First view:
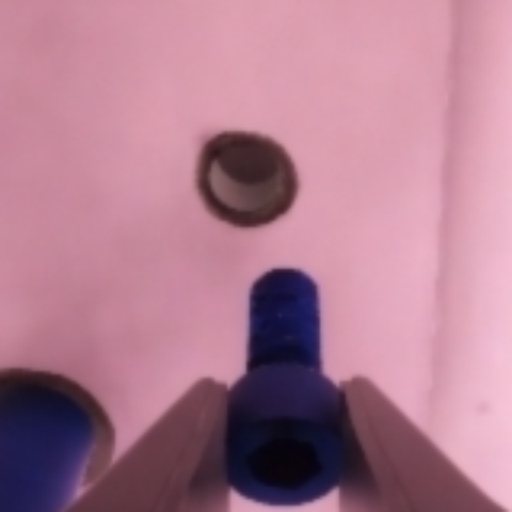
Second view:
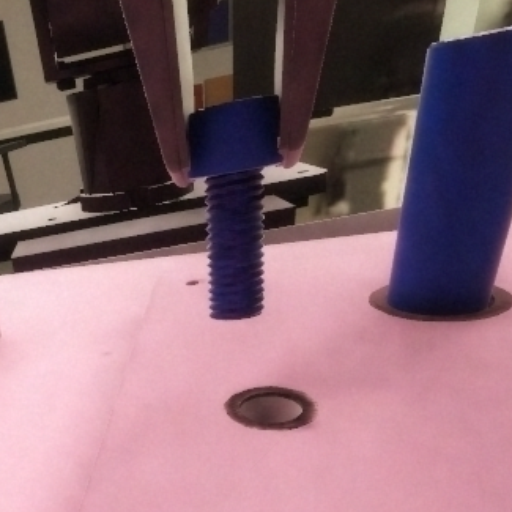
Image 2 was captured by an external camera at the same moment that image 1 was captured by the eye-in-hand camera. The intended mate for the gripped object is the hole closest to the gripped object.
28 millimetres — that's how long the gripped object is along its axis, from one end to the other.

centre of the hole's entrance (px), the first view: (245, 180)
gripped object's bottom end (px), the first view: (284, 293)
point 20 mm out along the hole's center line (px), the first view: (234, 249)
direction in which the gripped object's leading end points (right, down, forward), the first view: [-0.05, -0.64, 0.77]
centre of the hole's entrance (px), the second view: (270, 407)
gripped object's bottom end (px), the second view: (236, 314)
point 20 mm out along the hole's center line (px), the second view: (276, 274)
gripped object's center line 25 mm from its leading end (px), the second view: (232, 132)
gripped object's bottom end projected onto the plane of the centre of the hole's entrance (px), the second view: (236, 376)
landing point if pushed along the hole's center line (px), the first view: (286, 253)
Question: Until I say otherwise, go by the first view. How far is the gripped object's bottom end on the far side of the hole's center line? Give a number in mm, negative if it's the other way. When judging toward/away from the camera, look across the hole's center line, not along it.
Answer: 9.3
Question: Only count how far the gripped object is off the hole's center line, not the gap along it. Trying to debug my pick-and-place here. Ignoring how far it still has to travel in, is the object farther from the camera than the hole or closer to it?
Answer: Farther
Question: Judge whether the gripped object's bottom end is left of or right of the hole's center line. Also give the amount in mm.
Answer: right, 6.0 mm
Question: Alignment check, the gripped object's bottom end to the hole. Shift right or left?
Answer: left
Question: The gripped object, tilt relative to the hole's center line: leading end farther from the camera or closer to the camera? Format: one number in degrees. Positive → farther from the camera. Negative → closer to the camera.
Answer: -8
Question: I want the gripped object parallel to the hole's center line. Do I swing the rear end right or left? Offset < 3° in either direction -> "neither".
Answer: neither
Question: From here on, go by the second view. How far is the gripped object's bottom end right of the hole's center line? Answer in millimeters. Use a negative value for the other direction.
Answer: -5.2
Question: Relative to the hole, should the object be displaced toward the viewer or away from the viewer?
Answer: Toward the viewer
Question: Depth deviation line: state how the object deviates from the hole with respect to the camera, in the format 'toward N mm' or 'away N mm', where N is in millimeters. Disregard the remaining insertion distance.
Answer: away 9.8 mm
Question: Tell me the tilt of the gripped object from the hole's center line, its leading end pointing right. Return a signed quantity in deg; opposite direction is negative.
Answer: 1
